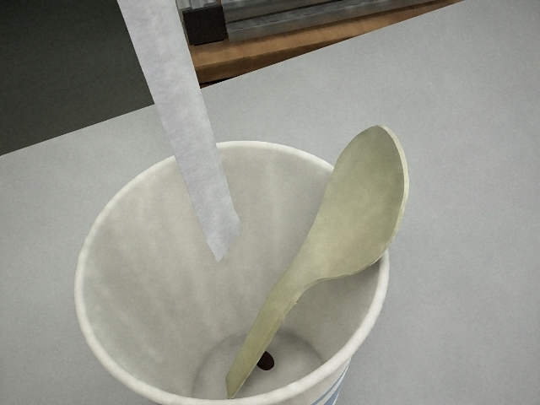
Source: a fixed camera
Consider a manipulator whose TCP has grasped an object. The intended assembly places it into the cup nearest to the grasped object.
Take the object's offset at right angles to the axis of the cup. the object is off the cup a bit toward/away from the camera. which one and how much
away, 1.2 mm
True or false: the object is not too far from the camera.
False
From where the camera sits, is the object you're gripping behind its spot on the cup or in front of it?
Behind
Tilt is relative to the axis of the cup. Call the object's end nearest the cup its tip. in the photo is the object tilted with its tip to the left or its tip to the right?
right
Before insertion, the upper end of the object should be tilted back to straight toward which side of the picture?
Right
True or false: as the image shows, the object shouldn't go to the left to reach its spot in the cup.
False
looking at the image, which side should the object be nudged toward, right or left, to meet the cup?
left
